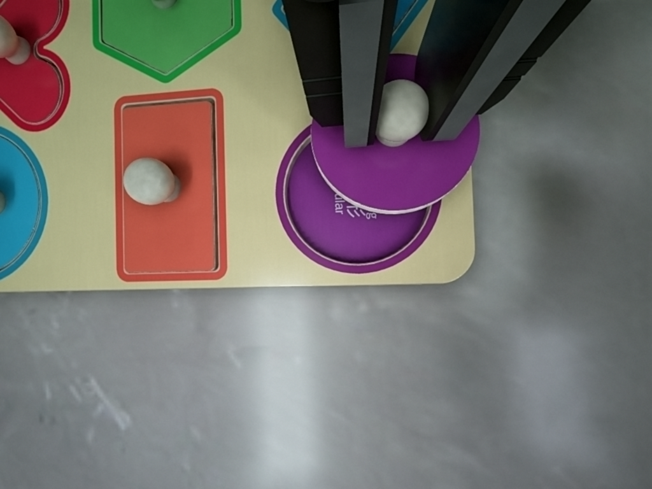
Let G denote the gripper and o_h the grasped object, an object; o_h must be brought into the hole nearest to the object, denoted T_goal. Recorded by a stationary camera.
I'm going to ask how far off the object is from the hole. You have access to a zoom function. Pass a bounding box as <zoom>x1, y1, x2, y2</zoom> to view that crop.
<zoom>170, 0, 570, 400</zoom>
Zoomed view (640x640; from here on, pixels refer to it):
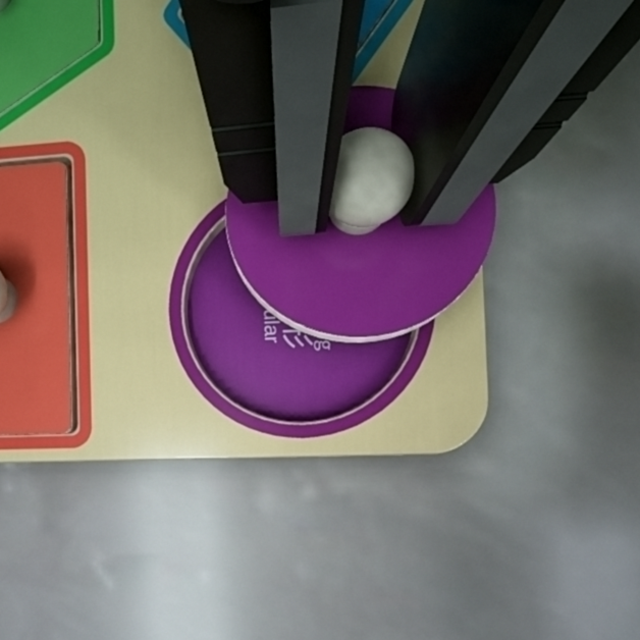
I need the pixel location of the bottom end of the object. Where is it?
(354, 217)
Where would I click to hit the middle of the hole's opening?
(298, 305)
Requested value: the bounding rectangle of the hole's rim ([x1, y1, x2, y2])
[185, 192, 418, 422]
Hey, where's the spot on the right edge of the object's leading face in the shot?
(485, 243)
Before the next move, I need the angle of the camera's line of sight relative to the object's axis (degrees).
29°
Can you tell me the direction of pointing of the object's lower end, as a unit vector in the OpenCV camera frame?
[0.08, 0.11, 0.99]
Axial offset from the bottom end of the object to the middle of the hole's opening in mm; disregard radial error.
Unclear from nearly end-on: roughly 3 to 14 mm. A look from the side would help.
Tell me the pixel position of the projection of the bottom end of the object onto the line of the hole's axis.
(299, 295)
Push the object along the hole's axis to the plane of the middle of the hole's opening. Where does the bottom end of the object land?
(348, 234)
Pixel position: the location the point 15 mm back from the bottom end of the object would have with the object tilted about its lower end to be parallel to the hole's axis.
(370, 170)
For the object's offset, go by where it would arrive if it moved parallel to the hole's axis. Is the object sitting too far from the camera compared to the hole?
Yes
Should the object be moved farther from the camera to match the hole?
No
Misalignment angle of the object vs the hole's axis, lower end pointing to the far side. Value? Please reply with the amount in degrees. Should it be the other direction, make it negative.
-5
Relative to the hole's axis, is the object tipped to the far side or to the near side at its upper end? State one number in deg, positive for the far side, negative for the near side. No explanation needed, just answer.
5
